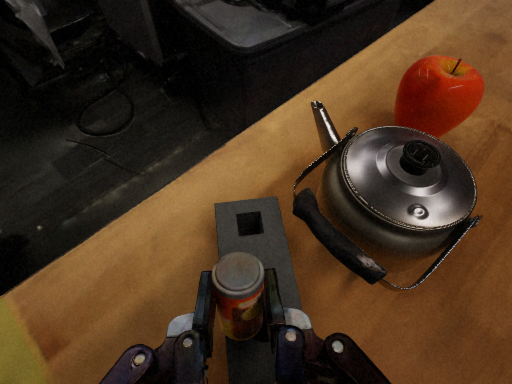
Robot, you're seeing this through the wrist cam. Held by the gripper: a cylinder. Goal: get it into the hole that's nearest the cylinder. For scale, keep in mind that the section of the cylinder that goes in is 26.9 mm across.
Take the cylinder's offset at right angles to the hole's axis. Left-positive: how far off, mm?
15 mm
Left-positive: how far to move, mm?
-15 mm
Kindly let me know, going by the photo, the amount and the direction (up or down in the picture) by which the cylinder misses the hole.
Down, 1 mm
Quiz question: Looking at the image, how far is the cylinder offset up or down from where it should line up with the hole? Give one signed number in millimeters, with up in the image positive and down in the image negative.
-1 mm
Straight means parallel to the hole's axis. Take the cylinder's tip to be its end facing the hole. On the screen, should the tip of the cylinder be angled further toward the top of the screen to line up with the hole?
Yes
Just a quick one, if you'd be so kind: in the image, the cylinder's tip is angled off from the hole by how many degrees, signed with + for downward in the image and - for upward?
+18°
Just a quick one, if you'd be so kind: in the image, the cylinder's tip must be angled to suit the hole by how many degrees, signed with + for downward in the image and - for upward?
-18°
